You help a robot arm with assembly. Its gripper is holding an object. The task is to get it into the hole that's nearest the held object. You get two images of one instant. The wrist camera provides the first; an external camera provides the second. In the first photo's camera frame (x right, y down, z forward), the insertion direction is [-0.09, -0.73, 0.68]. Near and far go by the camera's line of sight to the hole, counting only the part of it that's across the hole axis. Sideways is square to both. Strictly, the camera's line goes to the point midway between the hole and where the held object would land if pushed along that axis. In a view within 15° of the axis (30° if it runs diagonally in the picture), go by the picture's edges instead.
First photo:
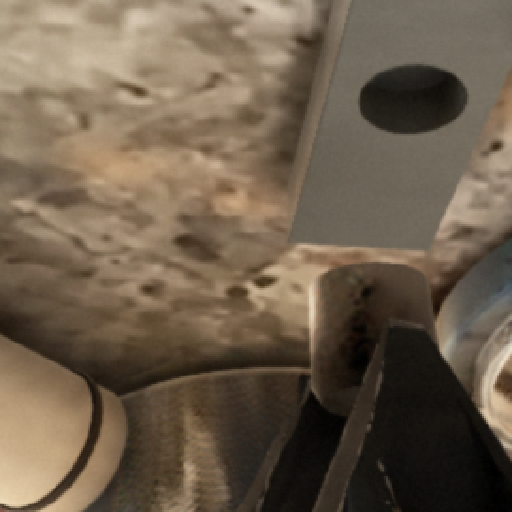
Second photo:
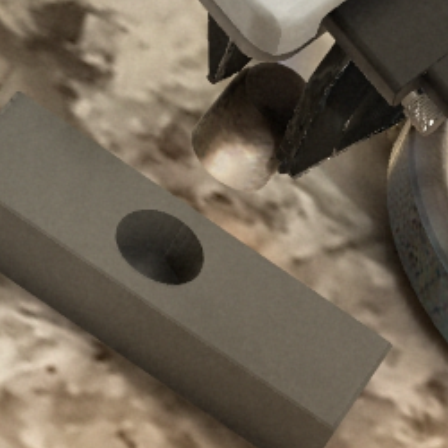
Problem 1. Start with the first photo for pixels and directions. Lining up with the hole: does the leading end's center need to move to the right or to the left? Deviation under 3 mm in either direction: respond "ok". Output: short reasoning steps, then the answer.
Leading end at (369, 288), hole at (413, 100)
Gap along the axis ≈ 34.9 mm
Pushed straight in, it lands at (357, 106)
Its miss has a component of 56.6 px to the left
Scale that way ≈ 5.97 px/mm
Offset = 56.6 / 5.97 = 9.5 mm
Final answer: right
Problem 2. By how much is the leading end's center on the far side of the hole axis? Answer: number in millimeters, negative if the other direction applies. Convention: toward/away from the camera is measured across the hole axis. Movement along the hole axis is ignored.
0.0
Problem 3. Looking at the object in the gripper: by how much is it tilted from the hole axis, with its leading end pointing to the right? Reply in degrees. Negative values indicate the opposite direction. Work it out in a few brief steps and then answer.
Leading end at (369, 288)
10 mm back along its center line: (373, 355)
If it were straight, that would be at (373, 352)
The difference has a component of 0.3 px to the left
At about 7.35 px/mm, that's 0.3 / 7.35 = 0.0 mm
Its back end leans asin(0.0 / 10) = 0° that way
Final answer: 0
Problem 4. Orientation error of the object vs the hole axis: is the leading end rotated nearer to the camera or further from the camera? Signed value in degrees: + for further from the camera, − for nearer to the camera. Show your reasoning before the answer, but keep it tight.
If it were straight, the object would be seen about 59° from end-on
It's seen about 65° from end-on
Its back end leans 65 - 59 = 6° further from the camera, so its leading end points nearer to the camera
Final answer: -6
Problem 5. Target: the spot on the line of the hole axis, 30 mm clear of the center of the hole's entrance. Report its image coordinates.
(431, 252)
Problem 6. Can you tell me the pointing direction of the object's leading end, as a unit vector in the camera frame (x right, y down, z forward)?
[-0.09, -0.80, 0.60]
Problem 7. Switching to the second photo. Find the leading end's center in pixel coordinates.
(232, 153)
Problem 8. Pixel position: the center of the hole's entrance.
(160, 246)
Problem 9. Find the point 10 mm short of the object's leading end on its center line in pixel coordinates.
(261, 118)
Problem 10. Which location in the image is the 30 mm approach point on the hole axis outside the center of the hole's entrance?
(228, 137)
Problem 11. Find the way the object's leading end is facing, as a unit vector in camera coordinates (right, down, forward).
[-0.50, 0.60, 0.62]
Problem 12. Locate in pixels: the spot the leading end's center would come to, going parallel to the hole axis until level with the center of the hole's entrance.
(152, 281)
